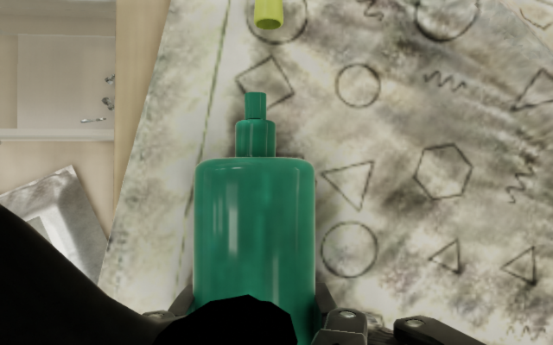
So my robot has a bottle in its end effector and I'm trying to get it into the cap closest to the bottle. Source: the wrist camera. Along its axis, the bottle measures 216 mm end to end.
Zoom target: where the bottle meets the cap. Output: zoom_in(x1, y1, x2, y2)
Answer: zoom_in(120, 0, 340, 220)
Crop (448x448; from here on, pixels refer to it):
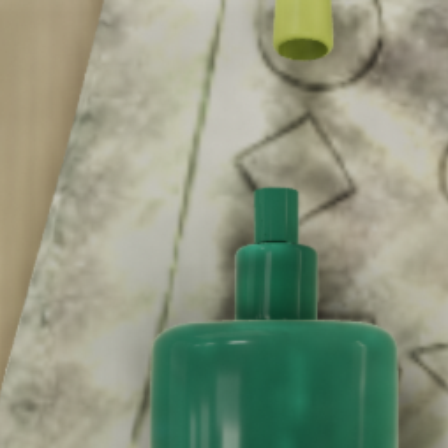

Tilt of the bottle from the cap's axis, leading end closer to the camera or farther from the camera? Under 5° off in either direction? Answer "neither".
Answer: neither

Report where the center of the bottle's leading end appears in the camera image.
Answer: [276, 192]

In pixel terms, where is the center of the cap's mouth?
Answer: [303, 49]

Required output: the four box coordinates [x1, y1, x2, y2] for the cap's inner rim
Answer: [278, 38, 327, 59]

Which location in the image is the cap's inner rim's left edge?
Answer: [277, 48]

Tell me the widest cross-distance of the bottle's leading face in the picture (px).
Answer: 45

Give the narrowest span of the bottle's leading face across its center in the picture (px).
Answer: 11

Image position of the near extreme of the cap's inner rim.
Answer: [303, 38]

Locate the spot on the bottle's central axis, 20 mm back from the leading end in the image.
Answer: [276, 296]

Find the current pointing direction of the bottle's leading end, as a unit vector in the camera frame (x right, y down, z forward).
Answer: [0.00, -1.00, 0.02]

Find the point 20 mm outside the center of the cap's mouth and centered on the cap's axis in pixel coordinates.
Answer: [302, 151]

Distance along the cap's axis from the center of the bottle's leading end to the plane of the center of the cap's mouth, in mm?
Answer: 28.5 mm

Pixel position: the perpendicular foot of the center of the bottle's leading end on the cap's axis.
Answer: [302, 195]

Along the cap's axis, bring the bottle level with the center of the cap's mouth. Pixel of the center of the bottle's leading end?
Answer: [277, 44]
